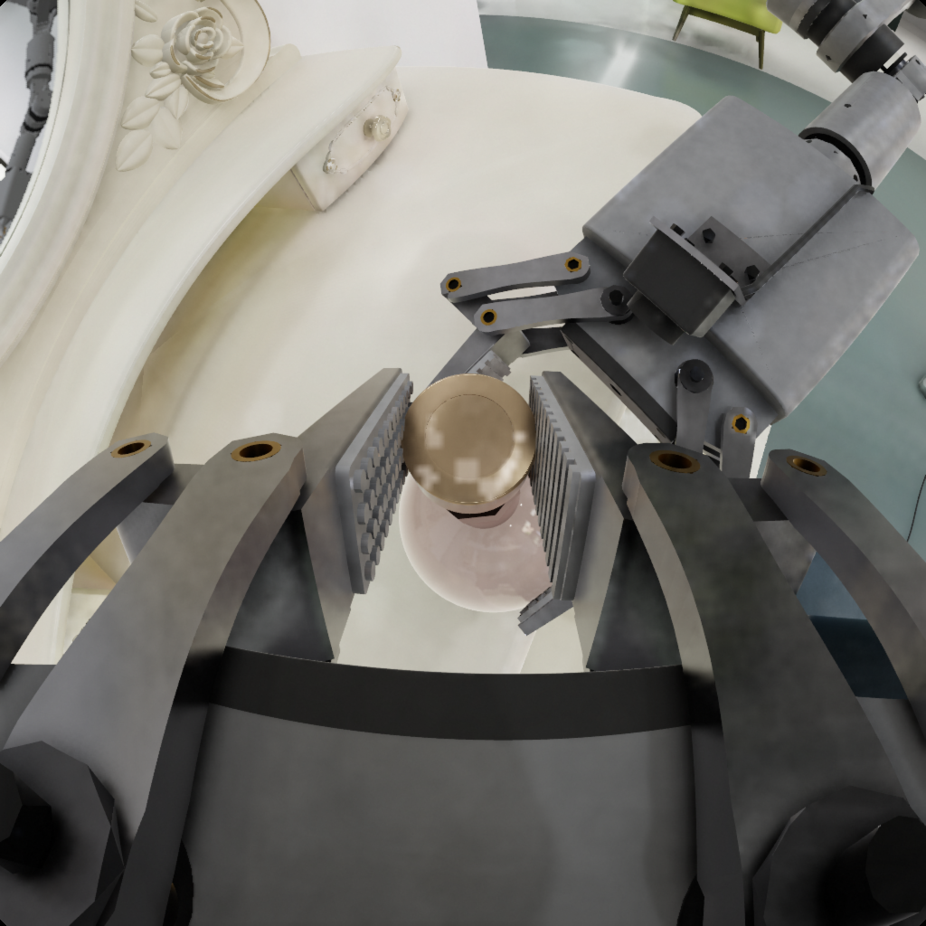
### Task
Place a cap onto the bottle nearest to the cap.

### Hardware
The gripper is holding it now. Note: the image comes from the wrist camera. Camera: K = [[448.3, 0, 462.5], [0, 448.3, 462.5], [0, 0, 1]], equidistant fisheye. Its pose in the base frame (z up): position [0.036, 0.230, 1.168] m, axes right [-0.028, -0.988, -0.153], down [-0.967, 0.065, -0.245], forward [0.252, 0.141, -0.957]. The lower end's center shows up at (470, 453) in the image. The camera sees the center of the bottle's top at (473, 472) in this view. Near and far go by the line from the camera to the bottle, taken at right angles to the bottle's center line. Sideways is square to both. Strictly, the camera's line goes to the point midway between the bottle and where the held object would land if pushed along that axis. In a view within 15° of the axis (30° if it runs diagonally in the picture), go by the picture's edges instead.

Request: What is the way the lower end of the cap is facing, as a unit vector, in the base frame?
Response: [0.01, 0.13, -0.99]
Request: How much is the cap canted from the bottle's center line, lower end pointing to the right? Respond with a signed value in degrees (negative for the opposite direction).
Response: -6
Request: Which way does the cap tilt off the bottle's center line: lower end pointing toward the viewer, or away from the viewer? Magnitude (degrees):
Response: away, 4 degrees
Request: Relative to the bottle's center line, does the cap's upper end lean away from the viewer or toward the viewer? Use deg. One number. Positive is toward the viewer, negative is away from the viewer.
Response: 4
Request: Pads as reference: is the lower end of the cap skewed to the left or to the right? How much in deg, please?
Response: 0 degrees
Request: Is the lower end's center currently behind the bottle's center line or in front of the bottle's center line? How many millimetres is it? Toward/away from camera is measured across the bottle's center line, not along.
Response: behind, 3.2 mm
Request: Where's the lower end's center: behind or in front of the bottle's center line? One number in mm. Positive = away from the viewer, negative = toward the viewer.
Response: 3.2
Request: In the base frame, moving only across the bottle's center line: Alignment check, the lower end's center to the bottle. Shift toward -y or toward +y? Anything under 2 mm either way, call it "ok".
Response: ok
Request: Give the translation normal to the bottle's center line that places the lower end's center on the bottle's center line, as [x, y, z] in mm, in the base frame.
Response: [-3.6, 0.1, 0.0]
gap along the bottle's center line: 5.0 mm
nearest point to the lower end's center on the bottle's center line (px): (470, 468)
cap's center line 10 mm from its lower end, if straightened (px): (463, 441)
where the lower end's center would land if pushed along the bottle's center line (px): (472, 458)
